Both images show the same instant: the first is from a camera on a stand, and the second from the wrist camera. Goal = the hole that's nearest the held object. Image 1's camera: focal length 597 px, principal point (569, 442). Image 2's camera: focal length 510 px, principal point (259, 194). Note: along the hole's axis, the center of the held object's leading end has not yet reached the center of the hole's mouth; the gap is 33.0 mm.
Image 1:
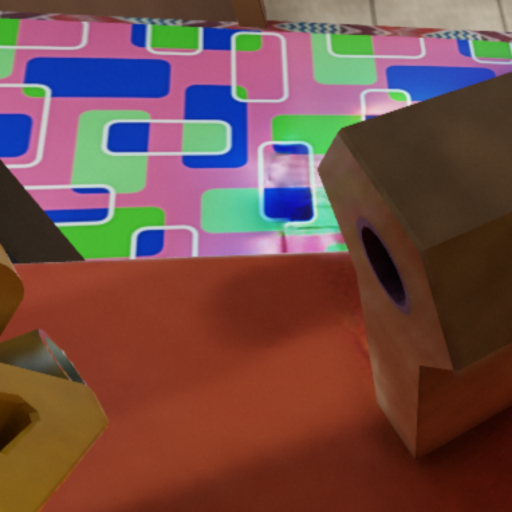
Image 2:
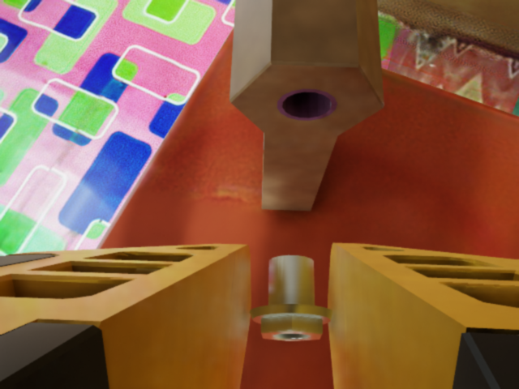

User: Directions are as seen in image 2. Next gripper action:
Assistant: Swing the held object's rear end 2° farther from the camera, pivoting on its leading end. Move the held object 3 mm right and 2 mm farther from the camera. Then guide it straight in.
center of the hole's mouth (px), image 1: (383, 267)
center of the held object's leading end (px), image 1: (67, 365)
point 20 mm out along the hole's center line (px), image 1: (218, 339)
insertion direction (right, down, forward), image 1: [0.79, -0.50, 0.37]
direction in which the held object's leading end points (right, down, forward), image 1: [0.77, -0.49, 0.40]
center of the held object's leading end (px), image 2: (291, 261)
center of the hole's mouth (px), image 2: (306, 105)
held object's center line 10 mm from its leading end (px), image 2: (291, 318)
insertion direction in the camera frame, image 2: [0.03, -0.93, 0.37]
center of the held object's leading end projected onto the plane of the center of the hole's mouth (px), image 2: (292, 101)
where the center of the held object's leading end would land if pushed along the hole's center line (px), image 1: (369, 240)
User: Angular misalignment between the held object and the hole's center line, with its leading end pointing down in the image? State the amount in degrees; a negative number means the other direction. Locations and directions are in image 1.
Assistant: 1
